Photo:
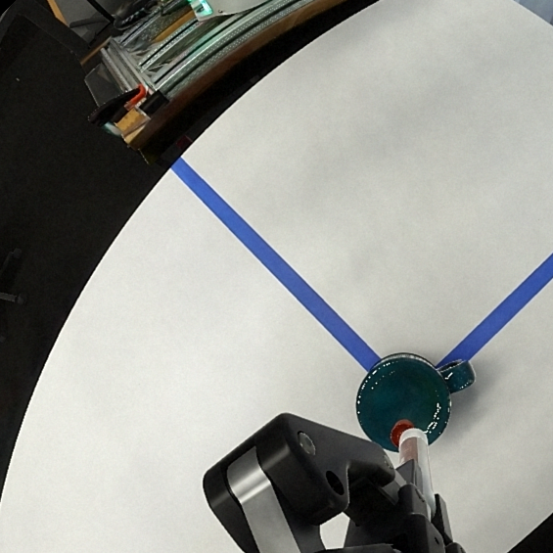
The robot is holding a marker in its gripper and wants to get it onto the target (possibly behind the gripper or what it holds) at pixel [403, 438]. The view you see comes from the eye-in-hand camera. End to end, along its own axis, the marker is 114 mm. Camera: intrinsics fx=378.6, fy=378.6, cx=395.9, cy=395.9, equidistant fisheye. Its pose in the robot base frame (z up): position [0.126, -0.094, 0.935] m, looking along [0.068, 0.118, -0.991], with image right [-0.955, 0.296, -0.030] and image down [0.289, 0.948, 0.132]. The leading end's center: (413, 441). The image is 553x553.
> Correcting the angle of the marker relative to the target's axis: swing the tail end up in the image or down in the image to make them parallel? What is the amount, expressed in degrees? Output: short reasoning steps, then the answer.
Leading end at (413, 441)
20 mm back along its center line: (413, 452)
If it were straight, that would be at (414, 449)
The difference has a component of 2.5 px down in the image
At about 1.62 px/mm, that's 2.5 / 1.62 = 1.5 mm
Its tail end leans asin(1.5 / 20) = 4° that way, so its leading end points up in the image
=> 4° up
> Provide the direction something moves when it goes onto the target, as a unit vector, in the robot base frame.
[0.00, 0.00, -1.00]
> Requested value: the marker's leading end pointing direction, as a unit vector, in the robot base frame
[-0.03, -0.07, -1.00]
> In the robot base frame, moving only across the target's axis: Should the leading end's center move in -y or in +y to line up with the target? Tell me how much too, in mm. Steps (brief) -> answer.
Move right ≈ -6.3 mm, along [-0.96, 0.30, 0.00]
Move down in the image ≈ 0.9 mm, along [0.30, 0.96, 0.00]
y: -6.3 × 0.3 + 0.9 × 0.96 = -1.0 mm
=> 1.0 mm -y
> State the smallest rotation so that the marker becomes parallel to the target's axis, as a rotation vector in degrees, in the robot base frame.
[4, -2, 0]
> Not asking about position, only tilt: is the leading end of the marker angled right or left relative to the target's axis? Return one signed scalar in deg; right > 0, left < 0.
0
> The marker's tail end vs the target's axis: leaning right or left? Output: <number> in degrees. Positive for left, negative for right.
0
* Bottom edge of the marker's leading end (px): (413, 454)
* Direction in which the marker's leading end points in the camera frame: [0.03, -0.21, 0.98]
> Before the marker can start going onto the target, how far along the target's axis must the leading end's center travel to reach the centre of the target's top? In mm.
Hard to tell when looking along the axis: about 0 to 27 mm. A look from the side would settle it.
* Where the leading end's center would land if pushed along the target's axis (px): (413, 436)
